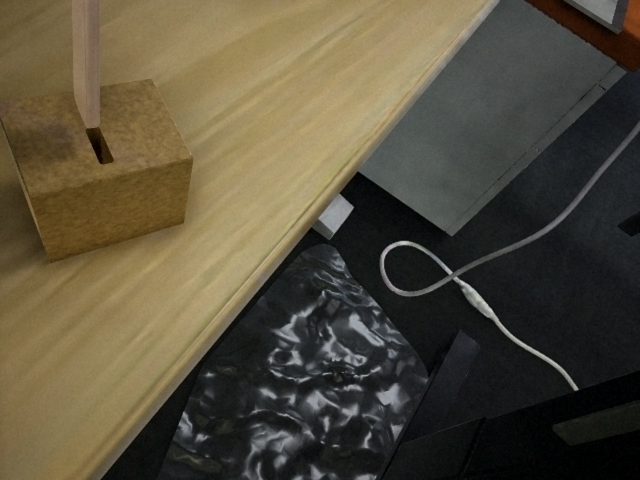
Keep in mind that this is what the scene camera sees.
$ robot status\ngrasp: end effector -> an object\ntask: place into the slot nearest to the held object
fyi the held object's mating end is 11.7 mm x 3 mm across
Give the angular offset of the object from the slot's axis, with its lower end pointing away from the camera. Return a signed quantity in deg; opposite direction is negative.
-1
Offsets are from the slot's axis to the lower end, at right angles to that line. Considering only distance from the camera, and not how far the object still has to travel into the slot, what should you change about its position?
Move it closer to the camera
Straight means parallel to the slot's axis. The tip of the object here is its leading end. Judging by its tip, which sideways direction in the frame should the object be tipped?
Right
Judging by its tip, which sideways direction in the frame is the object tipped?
Left
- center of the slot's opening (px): x=99, y=145
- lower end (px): x=86, y=114
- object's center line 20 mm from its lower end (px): x=86, y=51
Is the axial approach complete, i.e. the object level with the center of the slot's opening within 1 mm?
no
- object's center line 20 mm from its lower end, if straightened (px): x=78, y=52
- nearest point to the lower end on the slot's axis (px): x=97, y=122
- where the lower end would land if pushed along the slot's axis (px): x=89, y=138
